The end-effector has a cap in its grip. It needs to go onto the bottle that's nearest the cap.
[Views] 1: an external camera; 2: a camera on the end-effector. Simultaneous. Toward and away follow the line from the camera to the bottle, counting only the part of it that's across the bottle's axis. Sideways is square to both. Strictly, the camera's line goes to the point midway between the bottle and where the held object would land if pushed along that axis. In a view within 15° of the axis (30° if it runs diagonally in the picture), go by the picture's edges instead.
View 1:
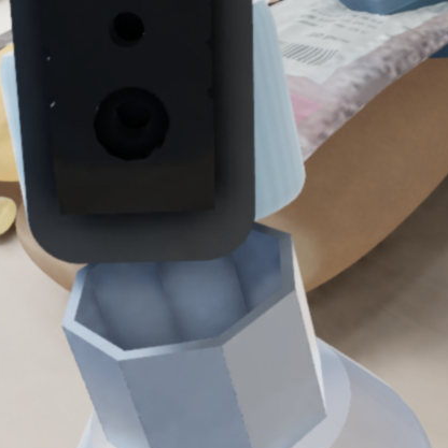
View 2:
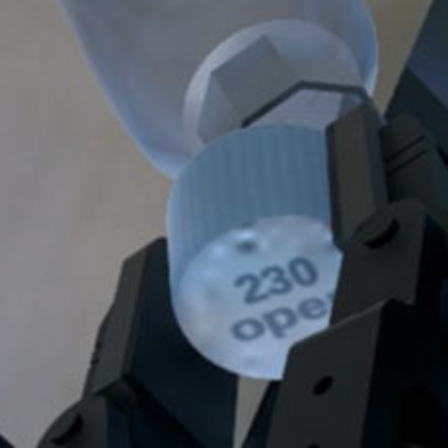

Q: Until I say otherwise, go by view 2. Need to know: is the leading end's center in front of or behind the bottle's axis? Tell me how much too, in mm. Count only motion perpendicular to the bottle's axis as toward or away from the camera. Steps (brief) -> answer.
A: View 2: leading end at [274, 209], bottle at [311, 158]
View 1: leading end at [166, 206], bottle at [176, 279]
Let g be the gap along the axis, d the offset away from view 2's camera, and s the offset to the right in view 2
s ≈ -9.5 mm
In view 2 it looks 3.2 mm out along the axis: 0.57 g + 0.82 d + 0.03 s = 3.2
In view 1 it looks 8.9 mm out along the axis: 0.84 g + 0.14 d - 0.52 s = 8.9
Solving: g = 4.5 mm, d = 1.1 mm
Answer: 1.1 mm behind
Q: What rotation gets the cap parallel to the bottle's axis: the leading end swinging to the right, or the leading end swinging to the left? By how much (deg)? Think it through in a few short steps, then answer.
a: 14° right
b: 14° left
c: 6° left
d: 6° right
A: Leading end at [274, 209]
20 mm back along its center line: [284, 291]
If it were straight, that would be at [316, 277]
The difference has a component of 34.6 px to the left
At about 6.86 px/mm, that's 34.6 / 6.86 = 5.0 mm
Its rear end leans asin(5.0 / 20) = 14° that way, so its leading end points to the right
Answer: b
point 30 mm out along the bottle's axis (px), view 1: [101, 39]
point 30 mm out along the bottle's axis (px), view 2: [382, 256]
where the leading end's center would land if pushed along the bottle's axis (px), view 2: [265, 195]
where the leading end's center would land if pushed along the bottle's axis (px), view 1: [175, 236]
